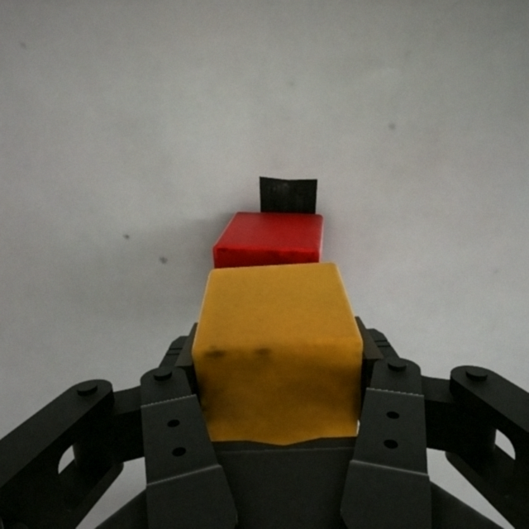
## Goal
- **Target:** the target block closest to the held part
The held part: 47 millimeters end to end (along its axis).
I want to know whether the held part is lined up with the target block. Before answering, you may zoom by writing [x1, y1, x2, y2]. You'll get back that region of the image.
[130, 110, 460, 440]
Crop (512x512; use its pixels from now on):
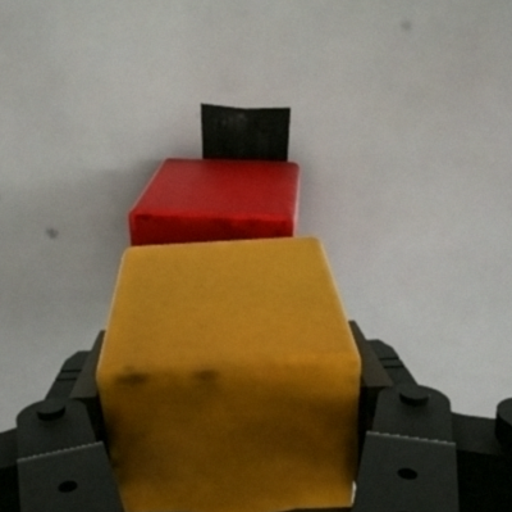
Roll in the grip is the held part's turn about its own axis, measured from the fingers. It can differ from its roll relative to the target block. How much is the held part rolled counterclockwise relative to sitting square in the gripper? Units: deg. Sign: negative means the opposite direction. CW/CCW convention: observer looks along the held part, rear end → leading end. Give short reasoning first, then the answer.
Across its leading end, its midline runs from [135, 324] to [317, 314]
Square in the fingers, that would run from [135, 323] to [317, 315]
So it's rolled about 1° counterclockwise
So: 1
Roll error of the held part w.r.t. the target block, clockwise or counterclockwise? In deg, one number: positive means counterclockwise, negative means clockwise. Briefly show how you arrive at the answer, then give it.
Across its leading end, its midline runs from [135, 324] to [317, 314]
Matched to the target block, that would run from [134, 321] to [317, 316]
So it's rolled about 2° counterclockwise
So: 2
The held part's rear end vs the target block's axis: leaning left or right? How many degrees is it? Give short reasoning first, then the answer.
Leading end at [226, 319]
30 mm back along its center line: [230, 401]
If it were straight, that would be at [206, 397]
The difference has a component of 23.9 px right
At about 4.68 px/mm, that's 23.9 / 4.68 = 5.1 mm
Its rear end leans asin(5.1 / 30) = 10° that way, so its leading end points left
So: right, 10 deg
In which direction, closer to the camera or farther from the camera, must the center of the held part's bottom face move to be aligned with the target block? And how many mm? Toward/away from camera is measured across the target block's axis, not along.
farther, 6.9 mm
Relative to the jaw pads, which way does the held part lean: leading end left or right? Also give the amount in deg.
0 deg
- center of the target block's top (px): [209, 290]
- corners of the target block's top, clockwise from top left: [126, 213], [292, 221], [287, 362], [139, 350]
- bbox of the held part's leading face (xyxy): [123, 232, 319, 394]
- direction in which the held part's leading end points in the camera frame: [-0.01, -0.47, 0.88]
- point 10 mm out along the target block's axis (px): [203, 309]
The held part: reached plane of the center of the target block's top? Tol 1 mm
no
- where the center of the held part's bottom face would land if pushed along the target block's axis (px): [236, 277]
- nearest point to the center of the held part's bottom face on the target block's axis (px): [196, 333]
